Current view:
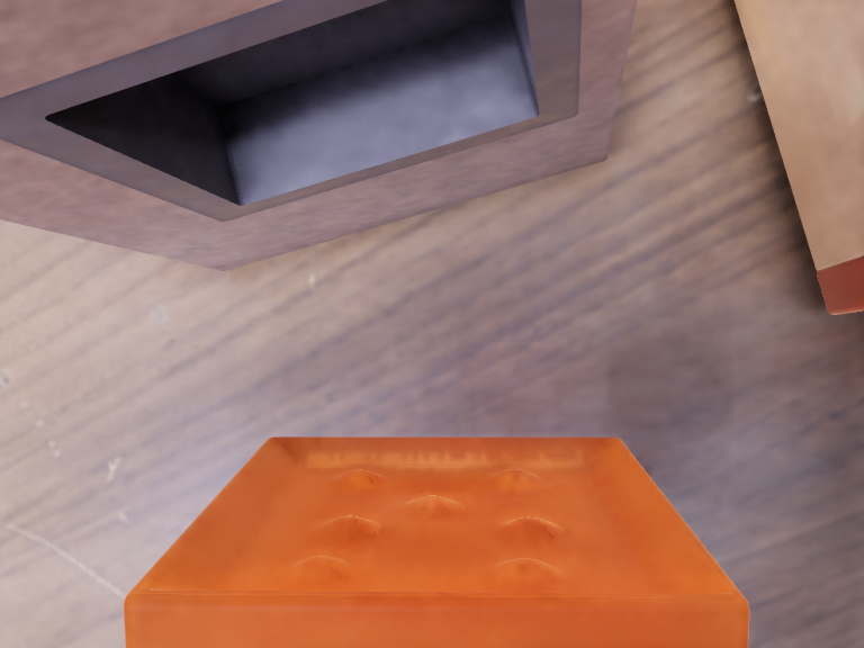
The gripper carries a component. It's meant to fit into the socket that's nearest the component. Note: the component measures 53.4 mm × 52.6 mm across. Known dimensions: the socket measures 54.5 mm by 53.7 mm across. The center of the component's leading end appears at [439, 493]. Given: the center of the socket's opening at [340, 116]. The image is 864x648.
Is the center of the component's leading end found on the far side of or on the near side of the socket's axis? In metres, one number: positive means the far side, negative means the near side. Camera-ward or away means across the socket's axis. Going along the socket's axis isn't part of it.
-0.0131

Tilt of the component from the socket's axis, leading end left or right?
Right

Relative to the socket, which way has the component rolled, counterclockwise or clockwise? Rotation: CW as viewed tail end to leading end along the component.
Clockwise

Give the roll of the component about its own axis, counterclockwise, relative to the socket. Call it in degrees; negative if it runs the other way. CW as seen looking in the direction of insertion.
-7

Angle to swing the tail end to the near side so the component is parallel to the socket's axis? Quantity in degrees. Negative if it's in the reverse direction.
12

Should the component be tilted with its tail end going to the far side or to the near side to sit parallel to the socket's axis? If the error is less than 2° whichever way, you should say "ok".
Near side

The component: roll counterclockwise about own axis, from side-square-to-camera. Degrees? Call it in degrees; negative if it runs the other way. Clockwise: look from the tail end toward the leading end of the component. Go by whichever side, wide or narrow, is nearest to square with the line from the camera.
1
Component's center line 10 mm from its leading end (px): [439, 574]
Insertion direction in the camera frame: [-0.24, -0.97, 0.08]
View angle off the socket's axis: 70°
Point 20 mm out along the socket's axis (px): [374, 254]
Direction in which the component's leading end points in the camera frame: [-0.01, -0.99, -0.12]
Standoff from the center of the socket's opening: 0.0517 m
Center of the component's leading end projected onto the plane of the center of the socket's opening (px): [336, 77]
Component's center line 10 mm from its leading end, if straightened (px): [460, 578]
